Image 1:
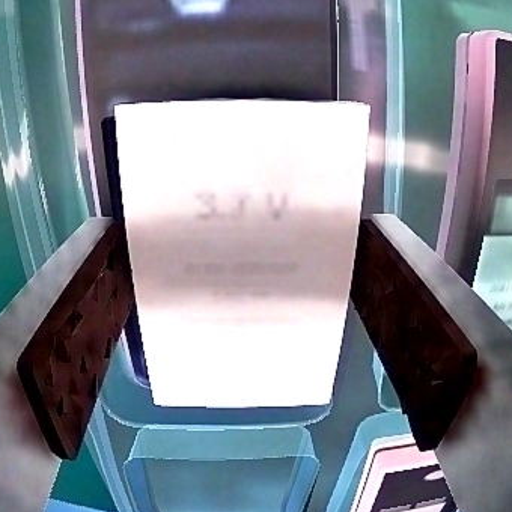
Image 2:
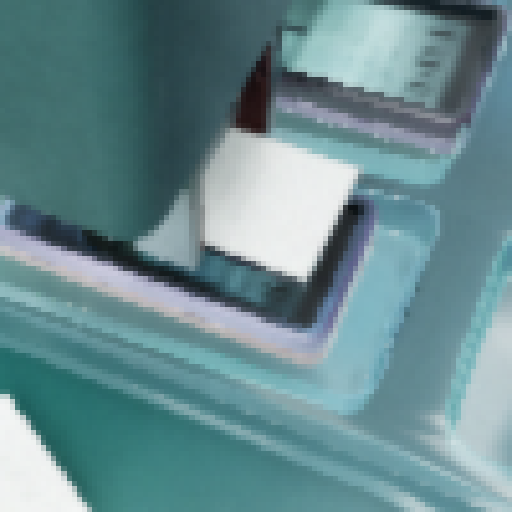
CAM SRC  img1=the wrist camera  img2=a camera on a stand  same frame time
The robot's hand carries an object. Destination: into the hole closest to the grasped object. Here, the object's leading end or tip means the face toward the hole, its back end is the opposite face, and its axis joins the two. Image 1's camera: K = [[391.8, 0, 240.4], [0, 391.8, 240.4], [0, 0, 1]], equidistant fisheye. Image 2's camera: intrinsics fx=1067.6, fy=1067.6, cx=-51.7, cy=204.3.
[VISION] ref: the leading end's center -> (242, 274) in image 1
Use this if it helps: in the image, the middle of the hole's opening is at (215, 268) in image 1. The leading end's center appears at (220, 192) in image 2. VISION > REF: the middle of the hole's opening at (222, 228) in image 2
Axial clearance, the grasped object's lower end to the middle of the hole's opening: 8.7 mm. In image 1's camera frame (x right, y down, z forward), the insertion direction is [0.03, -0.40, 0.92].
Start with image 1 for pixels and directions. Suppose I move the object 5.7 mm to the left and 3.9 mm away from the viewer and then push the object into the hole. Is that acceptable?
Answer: Not yet. Swing the object's back end 2 degrees to the left, pivoting on its leading end. Turn it 2 degrees anticlockwise, as seen from its back end. Then make that move, and push it straight in.

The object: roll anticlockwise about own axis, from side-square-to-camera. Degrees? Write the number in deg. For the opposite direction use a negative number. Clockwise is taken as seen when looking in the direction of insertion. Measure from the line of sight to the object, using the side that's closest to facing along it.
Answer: -1

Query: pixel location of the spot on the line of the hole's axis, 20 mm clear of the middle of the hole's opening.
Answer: (205, 320)

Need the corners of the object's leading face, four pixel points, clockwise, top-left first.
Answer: (121, 102), (362, 102), (326, 390), (157, 391)

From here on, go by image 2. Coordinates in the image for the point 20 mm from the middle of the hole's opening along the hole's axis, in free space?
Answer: (221, 190)

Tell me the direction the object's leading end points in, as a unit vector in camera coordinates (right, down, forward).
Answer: [0.20, 0.58, 0.79]

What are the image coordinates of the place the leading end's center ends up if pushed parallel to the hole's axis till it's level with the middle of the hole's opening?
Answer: (221, 209)

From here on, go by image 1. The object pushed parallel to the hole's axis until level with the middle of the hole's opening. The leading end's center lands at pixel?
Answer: (243, 255)
